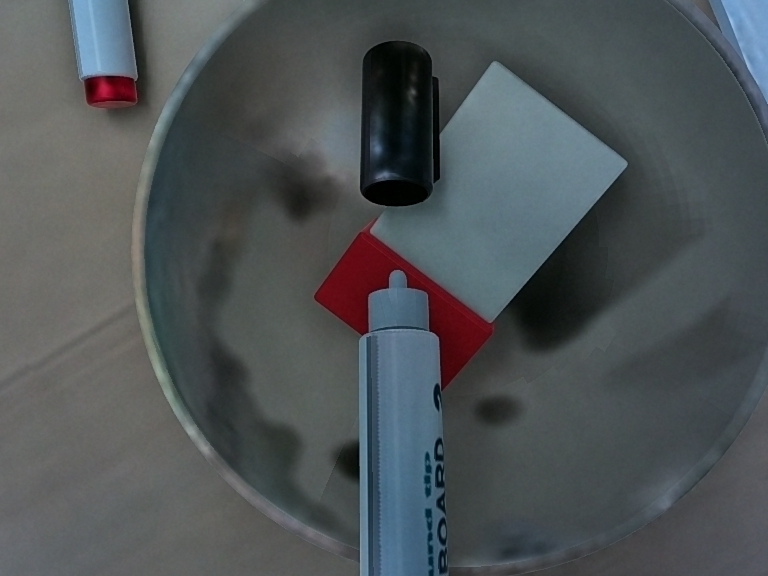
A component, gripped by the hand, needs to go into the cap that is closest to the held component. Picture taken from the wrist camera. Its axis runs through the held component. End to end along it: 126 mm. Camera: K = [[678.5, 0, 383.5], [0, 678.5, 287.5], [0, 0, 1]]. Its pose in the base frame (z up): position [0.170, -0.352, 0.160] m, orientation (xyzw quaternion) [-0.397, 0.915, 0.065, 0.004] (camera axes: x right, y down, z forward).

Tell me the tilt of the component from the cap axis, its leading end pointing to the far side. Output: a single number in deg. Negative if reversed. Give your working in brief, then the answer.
Leading end at (397, 270)
50 mm back along its center line: (403, 547)
If it were straight, that would be at (396, 546)
The difference has a component of 0.7 px to the near side
At about 0.59 px/mm, that's 0.7 / 0.59 = 1.2 mm
Its tail end leans asin(1.2 / 50) = 1° that way, so its leading end points to the far side
So: 1
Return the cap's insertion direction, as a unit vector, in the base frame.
[0.68, -0.63, -0.38]
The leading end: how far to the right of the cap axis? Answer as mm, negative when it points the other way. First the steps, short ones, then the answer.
Leading end at (397, 270), cap at (396, 194)
Gap along the axis ≈ 16.6 mm
Pushed straight in, it lands at (397, 190)
Its miss has a component of 1.2 px right
Scale that way ≈ 4.98 px/mm
Offset = 1.2 / 4.98 = 0.2 mm
So: 0.2
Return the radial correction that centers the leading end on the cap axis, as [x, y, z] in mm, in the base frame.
[-0.3, 0.7, -1.6]
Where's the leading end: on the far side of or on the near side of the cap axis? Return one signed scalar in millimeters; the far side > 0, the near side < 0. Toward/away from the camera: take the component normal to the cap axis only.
-1.8
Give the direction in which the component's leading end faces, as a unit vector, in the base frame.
[0.70, -0.60, -0.40]
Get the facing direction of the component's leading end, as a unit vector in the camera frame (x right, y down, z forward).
[-0.02, -0.96, 0.29]
